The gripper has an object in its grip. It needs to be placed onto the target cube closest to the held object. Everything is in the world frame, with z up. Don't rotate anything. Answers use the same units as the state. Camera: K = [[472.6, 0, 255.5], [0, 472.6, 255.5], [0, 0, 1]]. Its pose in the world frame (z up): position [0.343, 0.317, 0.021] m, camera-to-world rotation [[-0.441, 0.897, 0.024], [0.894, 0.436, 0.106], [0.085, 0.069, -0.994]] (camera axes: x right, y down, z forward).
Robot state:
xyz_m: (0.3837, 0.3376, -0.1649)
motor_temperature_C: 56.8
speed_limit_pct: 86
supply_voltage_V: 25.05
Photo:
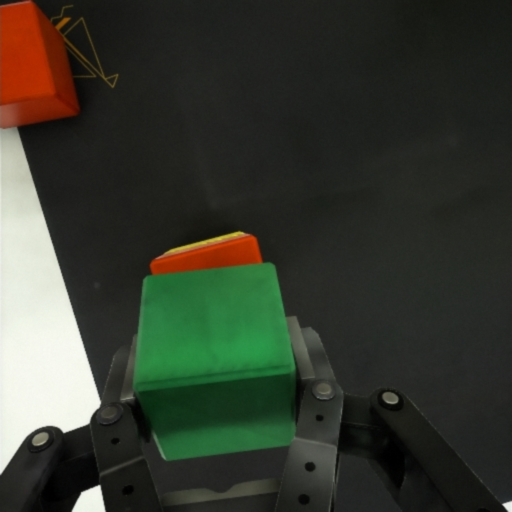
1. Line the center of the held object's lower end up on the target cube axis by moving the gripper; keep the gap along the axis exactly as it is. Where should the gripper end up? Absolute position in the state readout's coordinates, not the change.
(0.3833, 0.3374, -0.1649)
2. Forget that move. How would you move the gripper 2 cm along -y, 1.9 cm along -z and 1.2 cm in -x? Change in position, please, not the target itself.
(-0.0120, -0.0200, -0.0190)
